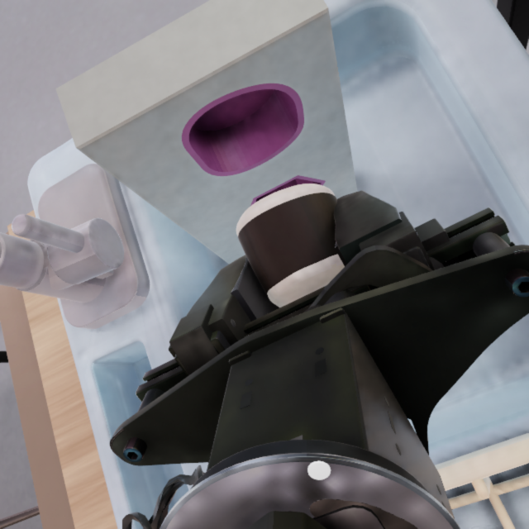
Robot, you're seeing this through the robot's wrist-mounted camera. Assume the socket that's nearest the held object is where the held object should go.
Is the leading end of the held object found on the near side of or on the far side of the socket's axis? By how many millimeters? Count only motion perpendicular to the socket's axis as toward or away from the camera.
Far side, 1.9 mm

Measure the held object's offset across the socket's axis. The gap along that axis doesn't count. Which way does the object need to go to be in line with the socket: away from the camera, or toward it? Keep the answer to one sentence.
It needs to go toward the camera.

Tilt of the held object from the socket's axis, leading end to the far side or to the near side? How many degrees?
Near side, 1°

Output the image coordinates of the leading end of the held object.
[280, 207]

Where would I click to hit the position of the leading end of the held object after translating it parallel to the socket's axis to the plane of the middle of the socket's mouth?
[246, 136]

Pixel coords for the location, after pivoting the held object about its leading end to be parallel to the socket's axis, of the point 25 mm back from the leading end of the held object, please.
[311, 272]

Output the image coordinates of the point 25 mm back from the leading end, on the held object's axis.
[311, 272]

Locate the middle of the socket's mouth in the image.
[245, 133]

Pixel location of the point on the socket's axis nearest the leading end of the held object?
[279, 205]

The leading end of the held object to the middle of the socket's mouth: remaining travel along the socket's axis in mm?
30.3 mm

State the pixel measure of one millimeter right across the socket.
2.9

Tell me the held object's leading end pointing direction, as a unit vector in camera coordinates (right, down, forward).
[-0.39, -0.87, 0.29]

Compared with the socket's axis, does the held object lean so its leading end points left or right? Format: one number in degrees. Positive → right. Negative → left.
0
